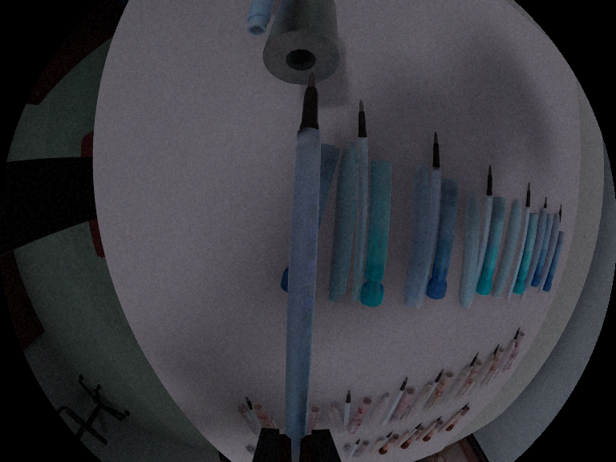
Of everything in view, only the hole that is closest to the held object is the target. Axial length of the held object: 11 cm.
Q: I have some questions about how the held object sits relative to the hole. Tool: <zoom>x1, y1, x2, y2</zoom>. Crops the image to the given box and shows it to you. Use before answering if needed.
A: <zoom>260, 10, 400, 150</zoom>
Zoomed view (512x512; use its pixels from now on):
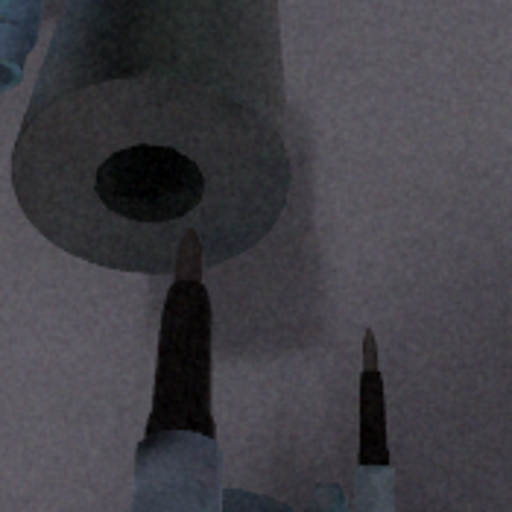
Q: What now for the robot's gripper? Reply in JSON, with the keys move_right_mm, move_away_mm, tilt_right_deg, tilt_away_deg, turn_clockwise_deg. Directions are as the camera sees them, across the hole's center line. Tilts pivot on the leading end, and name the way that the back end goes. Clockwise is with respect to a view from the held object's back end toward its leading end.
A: {"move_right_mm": -3.6, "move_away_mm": 2.2, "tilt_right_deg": 0, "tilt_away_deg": -1, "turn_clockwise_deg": 0}
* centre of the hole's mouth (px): (149,185)
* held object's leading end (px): (191,230)
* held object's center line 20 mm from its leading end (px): (179,440)
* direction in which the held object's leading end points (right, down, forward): [0.05, -0.99, 0.10]
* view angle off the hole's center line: 38 deg
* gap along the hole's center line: 8.3 mm
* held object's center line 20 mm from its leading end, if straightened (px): (178,438)
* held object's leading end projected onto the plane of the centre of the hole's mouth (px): (195,169)
